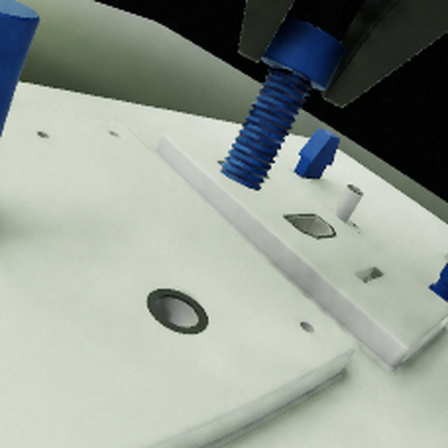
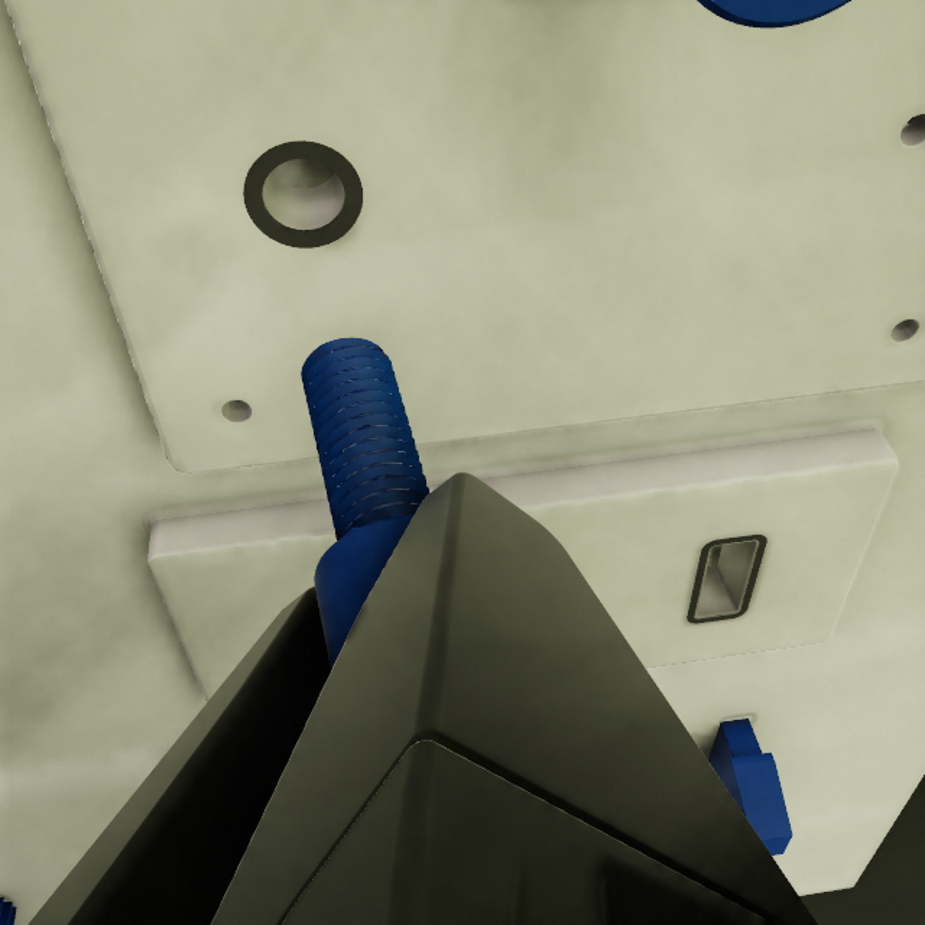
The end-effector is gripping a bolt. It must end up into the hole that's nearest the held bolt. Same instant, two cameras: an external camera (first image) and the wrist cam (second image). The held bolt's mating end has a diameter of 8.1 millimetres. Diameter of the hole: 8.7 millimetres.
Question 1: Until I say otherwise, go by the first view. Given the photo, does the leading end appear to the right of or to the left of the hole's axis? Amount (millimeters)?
Left, 1.2 mm

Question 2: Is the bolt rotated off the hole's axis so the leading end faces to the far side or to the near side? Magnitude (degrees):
Near side, 11 deg

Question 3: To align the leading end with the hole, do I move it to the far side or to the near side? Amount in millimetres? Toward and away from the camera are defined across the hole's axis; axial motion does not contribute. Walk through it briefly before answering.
The first view: leading end at (239, 180), hole at (177, 310)
The second view: leading end at (346, 369), hole at (303, 196)
Let g be the gap along the axis, d the offset away from the first view's camera, and s the offset to the right in the first view
s ≈ -1.2 mm
In the first view it looks 24.5 mm out along the axis: 0.81 g + 0.59 d = 24.5
In the second view it looks 2.9 mm across the axis (right is positive): 0.66 d - 0.75 s = 2.9
Solving: g = 28.0 mm, d = 3.0 mm
Answer: Near side, 3.0 mm
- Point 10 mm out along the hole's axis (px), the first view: (198, 271)
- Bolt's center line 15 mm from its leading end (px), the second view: (380, 504)
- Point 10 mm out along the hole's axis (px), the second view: (306, 246)
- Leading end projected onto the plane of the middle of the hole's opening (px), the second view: (331, 209)
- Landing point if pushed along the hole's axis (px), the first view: (176, 299)
